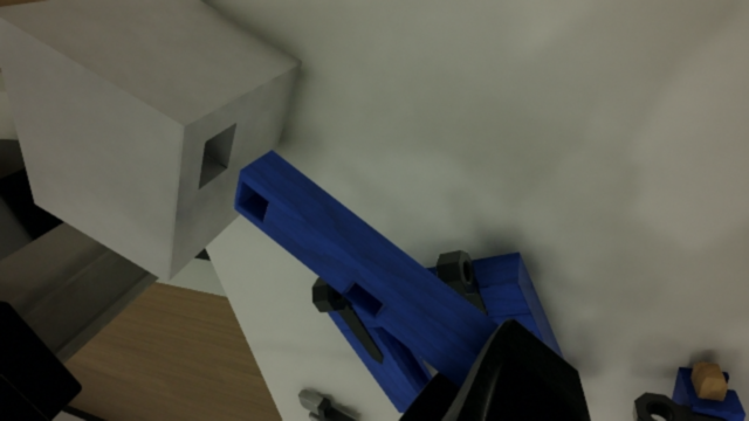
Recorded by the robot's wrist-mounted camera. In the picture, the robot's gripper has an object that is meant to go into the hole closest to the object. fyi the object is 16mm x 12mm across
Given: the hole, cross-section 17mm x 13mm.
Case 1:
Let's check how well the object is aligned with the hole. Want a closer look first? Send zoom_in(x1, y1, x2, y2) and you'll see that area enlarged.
zoom_in(130, 60, 450, 380)
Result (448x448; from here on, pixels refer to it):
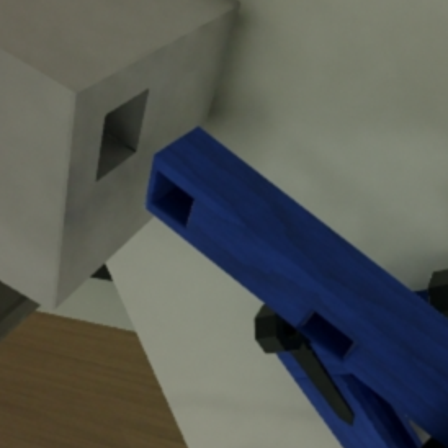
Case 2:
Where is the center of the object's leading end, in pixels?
[170, 166]
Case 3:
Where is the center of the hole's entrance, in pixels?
[122, 135]
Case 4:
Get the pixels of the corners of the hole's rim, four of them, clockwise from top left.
[105, 115], [149, 87], [136, 151], [95, 182]
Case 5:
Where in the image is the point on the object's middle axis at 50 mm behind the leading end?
[375, 327]
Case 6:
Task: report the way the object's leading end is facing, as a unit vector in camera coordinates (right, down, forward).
[-0.79, -0.61, 0.08]
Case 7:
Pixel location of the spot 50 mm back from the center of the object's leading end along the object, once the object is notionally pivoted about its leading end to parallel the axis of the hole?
[391, 298]
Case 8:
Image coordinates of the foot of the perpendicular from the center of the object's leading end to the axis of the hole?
[171, 164]
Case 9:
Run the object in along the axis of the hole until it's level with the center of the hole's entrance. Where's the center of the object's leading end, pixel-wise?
[120, 137]
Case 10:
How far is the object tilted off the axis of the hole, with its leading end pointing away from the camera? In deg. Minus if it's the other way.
4
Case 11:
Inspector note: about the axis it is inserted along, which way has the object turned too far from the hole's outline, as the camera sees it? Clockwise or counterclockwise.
counterclockwise
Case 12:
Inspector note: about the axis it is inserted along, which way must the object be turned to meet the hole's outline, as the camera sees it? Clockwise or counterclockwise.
clockwise
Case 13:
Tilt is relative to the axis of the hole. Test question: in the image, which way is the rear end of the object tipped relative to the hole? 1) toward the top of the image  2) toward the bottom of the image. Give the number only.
2
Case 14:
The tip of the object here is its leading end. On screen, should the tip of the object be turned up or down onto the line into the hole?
down
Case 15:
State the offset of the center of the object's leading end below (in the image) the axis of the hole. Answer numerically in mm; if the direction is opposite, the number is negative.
0.5
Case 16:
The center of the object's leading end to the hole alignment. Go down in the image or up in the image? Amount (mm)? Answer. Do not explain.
Up, 0.5 mm
